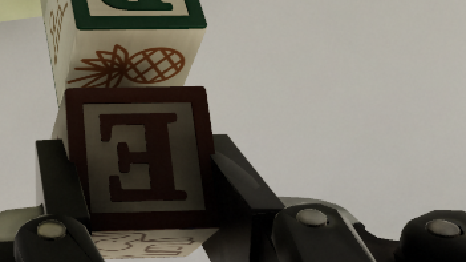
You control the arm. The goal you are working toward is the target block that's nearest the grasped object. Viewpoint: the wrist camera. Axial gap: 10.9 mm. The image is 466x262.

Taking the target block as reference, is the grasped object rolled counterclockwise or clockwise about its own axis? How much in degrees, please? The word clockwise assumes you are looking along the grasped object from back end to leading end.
Counterclockwise, 3°
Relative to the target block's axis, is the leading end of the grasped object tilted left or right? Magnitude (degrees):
Right, 7°
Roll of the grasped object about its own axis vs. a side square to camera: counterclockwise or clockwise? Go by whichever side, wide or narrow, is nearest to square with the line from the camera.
Clockwise
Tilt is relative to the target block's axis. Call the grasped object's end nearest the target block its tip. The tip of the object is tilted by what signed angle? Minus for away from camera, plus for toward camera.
+14°
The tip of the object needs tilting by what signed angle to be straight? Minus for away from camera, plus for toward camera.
-14°
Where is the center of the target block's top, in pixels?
(130, 70)
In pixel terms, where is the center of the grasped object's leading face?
(123, 112)
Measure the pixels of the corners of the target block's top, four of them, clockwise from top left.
(76, 27), (209, 26), (176, 107), (57, 110)
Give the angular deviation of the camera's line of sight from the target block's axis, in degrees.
53°
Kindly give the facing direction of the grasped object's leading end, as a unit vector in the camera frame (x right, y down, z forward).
[-0.04, -0.91, 0.41]
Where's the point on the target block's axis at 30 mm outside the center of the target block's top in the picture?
(157, 183)
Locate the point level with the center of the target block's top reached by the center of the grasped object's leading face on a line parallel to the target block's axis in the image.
(114, 73)
